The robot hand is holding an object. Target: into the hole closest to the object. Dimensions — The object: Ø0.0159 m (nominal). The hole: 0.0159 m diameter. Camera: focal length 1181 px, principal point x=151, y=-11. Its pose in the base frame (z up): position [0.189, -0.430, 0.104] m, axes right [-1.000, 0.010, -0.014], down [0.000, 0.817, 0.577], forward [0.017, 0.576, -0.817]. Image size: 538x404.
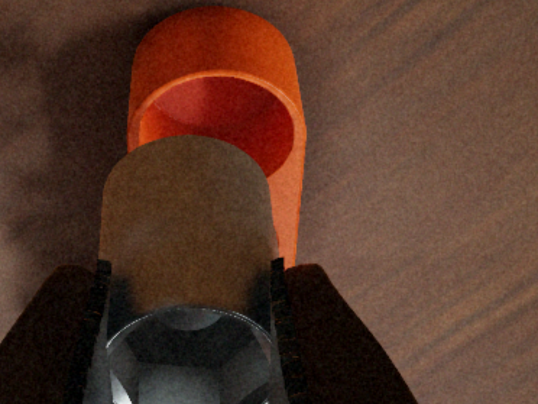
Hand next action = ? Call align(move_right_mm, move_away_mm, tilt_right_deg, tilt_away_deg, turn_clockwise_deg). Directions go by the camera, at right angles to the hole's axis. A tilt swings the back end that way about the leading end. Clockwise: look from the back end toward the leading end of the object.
align(3.1, 3.0, -1, 3, 0)
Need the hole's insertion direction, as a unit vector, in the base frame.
[0.00, 0.00, -1.00]
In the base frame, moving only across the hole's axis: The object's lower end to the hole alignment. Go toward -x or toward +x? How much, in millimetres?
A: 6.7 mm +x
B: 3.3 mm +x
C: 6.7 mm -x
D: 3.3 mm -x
D
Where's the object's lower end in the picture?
x=186, y=196
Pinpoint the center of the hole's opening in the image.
x=216, y=136
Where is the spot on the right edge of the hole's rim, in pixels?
x=293, y=134
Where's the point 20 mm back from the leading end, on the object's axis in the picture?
x=191, y=366
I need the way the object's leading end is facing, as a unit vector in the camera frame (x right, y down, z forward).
[0.00, -0.54, 0.84]
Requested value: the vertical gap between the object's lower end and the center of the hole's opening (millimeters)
11.5 mm
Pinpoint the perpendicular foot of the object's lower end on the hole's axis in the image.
x=219, y=217
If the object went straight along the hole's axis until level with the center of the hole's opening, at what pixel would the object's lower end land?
x=185, y=115
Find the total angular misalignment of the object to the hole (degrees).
3°
